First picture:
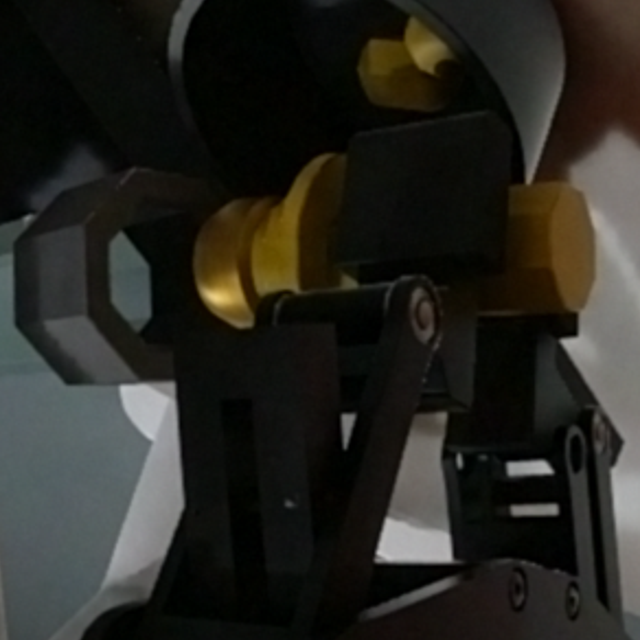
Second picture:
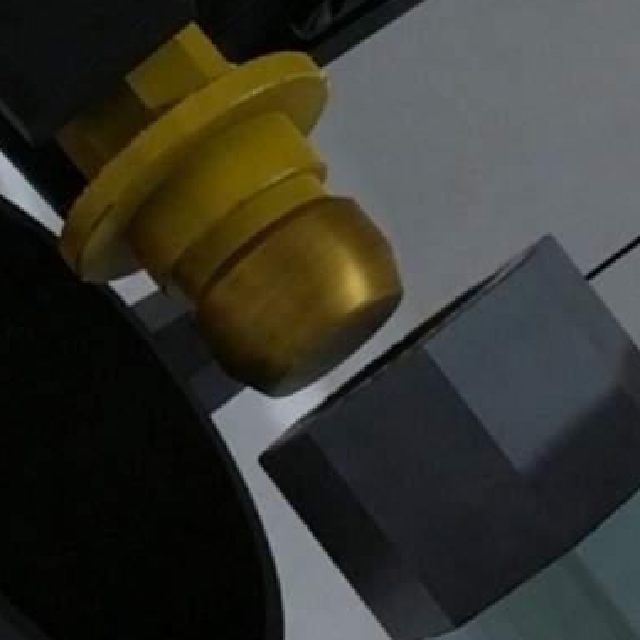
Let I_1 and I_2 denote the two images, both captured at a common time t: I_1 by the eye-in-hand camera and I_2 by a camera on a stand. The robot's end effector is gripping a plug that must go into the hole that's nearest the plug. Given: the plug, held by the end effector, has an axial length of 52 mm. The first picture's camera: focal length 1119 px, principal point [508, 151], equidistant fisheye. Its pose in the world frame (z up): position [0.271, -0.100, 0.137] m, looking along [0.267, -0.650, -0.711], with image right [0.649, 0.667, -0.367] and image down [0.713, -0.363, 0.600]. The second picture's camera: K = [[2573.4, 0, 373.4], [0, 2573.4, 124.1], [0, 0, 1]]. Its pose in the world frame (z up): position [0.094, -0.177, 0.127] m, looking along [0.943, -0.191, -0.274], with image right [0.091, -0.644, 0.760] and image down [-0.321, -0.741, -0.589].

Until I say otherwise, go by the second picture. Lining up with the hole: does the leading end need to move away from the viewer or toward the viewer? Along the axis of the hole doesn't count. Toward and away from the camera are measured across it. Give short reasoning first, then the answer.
The second picture: leading end at [338, 345], hole at [403, 344]
The first picture: leading end at [225, 264], hole at [172, 274]
Let g be the gap along the axis, d the offset away from the second picture's camera, and s the offset to the right in the second picture
s ≈ -4.5 mm
In the second picture it looks 3.3 mm out along the axis: 1.0 g + 0.04 d = 3.3
In the first picture it looks 7.7 mm out along the axis: 0.6 g + 0.63 d - 0.48 s = 7.7
Solving: g = 3.1 mm, d = 5.9 mm
=> toward
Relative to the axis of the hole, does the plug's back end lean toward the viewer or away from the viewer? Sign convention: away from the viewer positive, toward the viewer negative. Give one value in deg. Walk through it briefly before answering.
If it were straight, the plug would be seen about 88° from end-on
It's seen about 102° from end-on
Its back end leans 102 - 88 = 14° away from the viewer, so its leading end points toward the viewer
=> 14
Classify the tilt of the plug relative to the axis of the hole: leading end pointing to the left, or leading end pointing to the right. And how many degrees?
right, 2°
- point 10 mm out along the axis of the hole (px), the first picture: [216, 266]
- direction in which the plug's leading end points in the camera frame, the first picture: [-0.91, 0.09, 0.40]
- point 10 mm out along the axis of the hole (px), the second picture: [331, 250]
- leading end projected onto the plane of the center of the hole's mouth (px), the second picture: [360, 374]
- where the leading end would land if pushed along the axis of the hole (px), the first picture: [212, 267]
